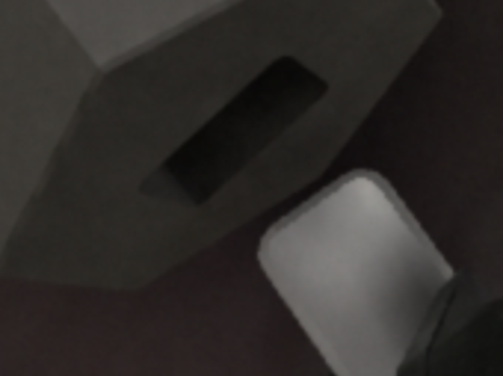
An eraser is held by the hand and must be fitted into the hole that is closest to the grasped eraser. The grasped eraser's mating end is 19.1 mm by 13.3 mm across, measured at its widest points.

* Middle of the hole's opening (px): x=236, y=136
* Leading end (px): x=311, y=208
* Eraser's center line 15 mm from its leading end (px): x=378, y=302
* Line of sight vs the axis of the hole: 68°
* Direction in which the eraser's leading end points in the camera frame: [-0.58, -0.81, 0.08]
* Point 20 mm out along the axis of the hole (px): x=338, y=266
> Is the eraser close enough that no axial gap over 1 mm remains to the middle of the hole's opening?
No
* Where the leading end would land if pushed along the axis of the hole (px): x=274, y=160
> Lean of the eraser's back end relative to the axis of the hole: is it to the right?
No
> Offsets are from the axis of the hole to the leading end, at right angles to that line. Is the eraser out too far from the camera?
Yes
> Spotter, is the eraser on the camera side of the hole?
No
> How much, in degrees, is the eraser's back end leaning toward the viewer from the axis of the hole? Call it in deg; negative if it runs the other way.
-3
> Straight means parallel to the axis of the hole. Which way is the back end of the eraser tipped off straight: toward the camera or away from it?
The back end is tipped away from the camera.
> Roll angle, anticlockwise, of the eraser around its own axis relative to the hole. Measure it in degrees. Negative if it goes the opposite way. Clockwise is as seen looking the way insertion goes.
-14
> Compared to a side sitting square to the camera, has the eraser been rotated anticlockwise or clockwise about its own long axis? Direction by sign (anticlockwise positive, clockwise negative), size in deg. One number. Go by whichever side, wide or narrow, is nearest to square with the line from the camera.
-3
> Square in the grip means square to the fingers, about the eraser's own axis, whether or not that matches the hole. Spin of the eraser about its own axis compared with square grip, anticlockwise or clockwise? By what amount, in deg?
21° clockwise
